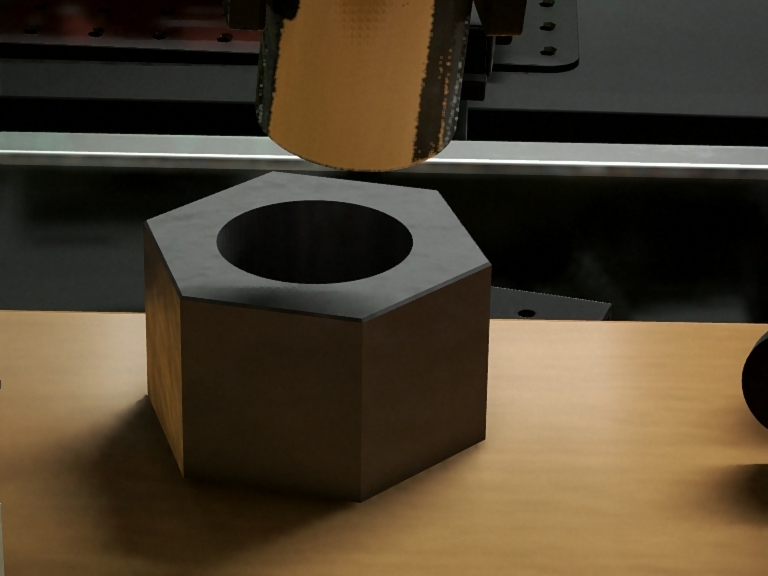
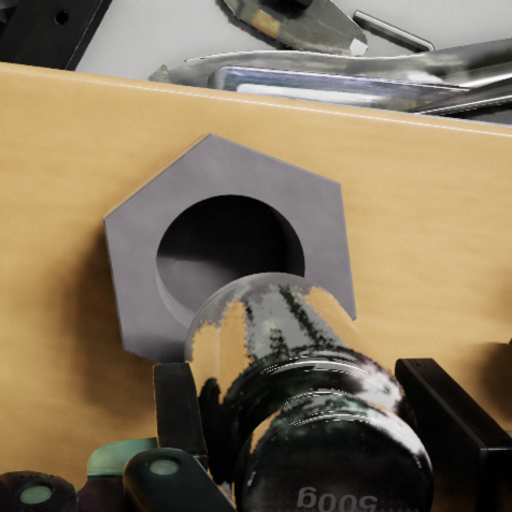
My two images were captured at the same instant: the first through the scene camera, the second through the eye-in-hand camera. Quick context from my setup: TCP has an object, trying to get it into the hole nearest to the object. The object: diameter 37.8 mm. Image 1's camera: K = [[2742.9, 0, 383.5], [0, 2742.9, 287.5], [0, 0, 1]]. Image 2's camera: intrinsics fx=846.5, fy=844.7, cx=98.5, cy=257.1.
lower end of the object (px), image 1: (355, 120)
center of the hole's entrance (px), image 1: (314, 240)
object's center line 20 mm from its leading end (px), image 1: (365, 26)
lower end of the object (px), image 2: (267, 350)
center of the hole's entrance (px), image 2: (229, 268)
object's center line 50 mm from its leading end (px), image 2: (322, 468)
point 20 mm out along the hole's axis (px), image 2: (236, 281)
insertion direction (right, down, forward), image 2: [0.07, -0.14, 0.99]
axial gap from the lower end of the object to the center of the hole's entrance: 31 mm
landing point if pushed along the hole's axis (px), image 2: (252, 320)
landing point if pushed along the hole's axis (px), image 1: (353, 269)
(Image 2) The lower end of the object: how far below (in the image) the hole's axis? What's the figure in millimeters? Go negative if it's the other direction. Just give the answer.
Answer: 14
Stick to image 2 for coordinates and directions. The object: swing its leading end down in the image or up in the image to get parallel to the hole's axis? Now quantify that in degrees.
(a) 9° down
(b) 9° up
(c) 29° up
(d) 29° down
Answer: a
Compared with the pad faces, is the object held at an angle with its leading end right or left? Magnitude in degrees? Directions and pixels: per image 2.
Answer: 0°
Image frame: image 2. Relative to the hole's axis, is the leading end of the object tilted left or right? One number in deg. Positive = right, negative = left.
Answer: -4
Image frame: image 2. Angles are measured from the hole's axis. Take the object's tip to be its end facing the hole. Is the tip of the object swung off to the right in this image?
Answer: No.
